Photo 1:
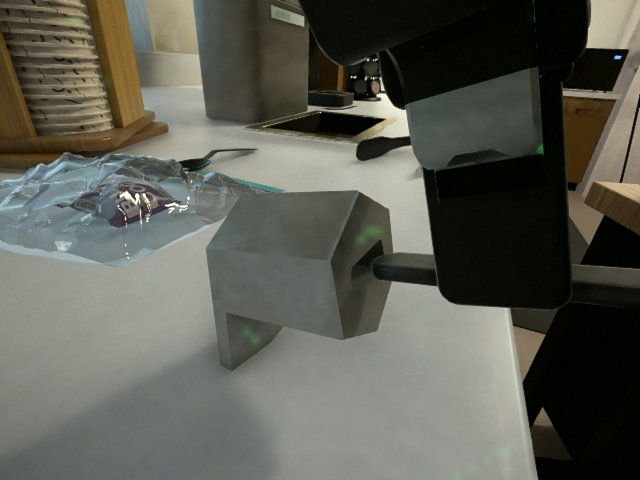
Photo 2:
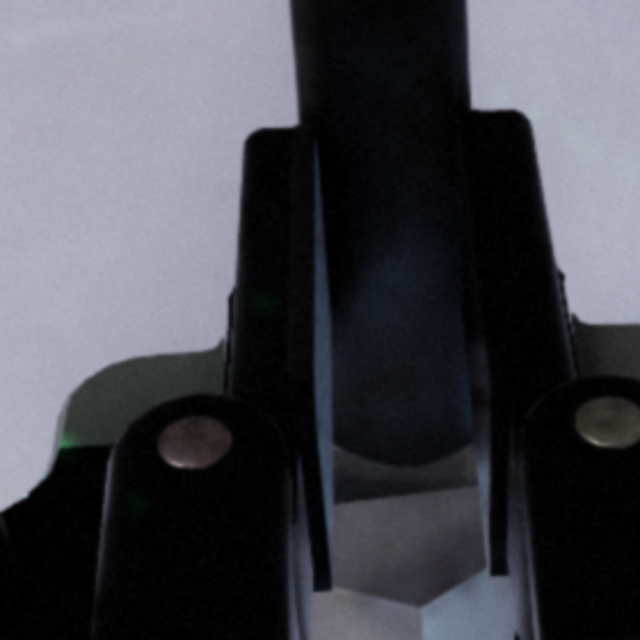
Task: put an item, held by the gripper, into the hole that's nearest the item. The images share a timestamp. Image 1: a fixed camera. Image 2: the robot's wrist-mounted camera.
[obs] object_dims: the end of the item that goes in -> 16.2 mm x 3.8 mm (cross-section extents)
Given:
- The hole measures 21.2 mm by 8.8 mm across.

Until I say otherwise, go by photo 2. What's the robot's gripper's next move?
Twist the item 11 degrees counterclockwise, as seen from its back end. Then push it straight in.
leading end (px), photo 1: (374, 263)
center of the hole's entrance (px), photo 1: (369, 266)
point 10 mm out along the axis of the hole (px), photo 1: (405, 270)
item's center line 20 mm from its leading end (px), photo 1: (454, 271)
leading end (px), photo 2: (404, 462)
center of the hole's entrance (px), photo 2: (390, 469)
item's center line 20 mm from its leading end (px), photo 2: (396, 303)
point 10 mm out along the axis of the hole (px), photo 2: (385, 394)
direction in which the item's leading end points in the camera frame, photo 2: [0.02, 0.78, 0.63]
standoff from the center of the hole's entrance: 2 mm
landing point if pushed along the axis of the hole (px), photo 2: (405, 478)
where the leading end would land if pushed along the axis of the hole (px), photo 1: (366, 262)

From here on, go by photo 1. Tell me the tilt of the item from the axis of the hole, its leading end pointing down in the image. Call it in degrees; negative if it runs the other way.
0

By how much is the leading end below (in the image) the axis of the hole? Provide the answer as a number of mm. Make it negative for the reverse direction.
-1

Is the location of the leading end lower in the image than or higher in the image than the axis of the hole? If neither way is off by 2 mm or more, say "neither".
neither
